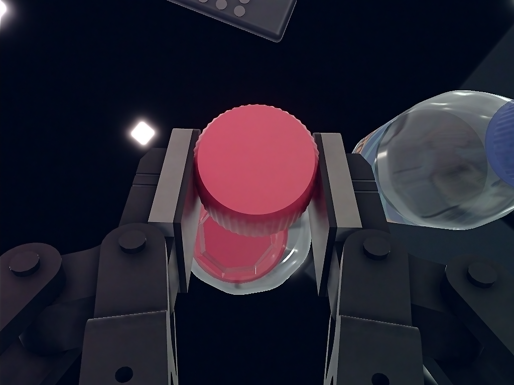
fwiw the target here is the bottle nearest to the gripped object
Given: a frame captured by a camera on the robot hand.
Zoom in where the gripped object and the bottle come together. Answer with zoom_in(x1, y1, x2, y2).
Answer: zoom_in(120, 40, 410, 330)
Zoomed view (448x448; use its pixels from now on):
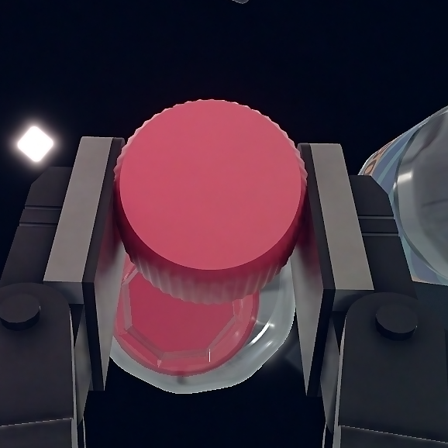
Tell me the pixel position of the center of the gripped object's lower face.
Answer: (209, 216)
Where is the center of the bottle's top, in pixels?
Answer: (178, 303)
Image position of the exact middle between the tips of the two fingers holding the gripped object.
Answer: (209, 207)
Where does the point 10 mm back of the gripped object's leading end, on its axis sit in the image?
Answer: (210, 195)
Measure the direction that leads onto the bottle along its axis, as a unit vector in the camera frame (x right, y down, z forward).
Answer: [0.01, 0.02, 1.00]
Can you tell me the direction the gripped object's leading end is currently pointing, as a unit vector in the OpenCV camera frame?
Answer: [-0.01, 0.29, 0.96]
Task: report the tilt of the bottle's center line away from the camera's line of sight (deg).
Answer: 4 deg
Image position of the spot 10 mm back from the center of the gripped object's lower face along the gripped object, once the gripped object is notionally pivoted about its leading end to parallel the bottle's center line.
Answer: (208, 213)
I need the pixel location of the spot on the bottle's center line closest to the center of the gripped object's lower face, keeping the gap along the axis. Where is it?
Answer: (174, 308)
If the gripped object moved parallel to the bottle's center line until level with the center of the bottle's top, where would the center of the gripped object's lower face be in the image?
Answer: (210, 220)
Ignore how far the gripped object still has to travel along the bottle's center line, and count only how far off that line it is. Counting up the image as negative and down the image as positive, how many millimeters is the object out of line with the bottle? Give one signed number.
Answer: -15.5 mm
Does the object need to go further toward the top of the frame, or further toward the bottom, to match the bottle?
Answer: Further toward the bottom
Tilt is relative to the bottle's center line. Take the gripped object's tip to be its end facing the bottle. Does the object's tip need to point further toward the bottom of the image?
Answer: No
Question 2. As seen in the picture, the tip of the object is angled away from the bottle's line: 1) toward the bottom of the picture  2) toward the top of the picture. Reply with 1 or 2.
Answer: 1
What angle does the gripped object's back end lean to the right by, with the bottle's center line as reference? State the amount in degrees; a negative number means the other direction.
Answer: 1
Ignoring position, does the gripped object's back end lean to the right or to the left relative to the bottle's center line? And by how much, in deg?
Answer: Right, 1 deg
